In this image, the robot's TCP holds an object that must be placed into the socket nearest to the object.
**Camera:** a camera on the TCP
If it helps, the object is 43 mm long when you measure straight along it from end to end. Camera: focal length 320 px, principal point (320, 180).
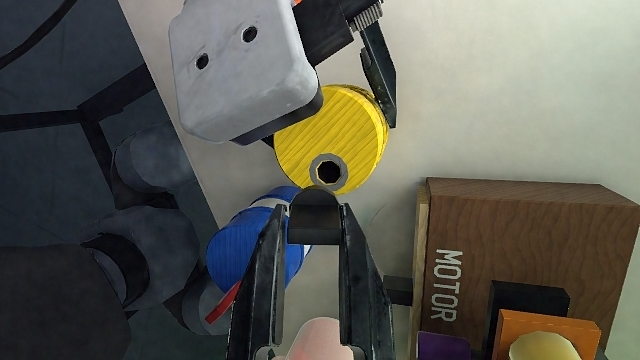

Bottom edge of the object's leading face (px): (316, 202)
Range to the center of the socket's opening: 17.8 cm
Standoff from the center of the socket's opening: 24.0 mm
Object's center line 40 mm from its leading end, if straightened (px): (288, 226)

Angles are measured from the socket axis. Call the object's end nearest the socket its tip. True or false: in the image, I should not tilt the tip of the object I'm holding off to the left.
True
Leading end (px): (316, 193)

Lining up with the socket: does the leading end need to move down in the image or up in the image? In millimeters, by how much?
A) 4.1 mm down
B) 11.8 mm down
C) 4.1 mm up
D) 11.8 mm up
C

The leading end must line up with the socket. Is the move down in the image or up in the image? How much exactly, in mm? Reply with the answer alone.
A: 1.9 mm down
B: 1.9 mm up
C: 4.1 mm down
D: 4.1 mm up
D
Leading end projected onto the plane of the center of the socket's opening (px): (327, 179)

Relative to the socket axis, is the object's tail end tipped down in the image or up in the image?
Down
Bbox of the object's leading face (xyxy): [305, 183, 326, 202]
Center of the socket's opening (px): (328, 172)
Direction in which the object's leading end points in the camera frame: [0.01, -0.33, 0.94]
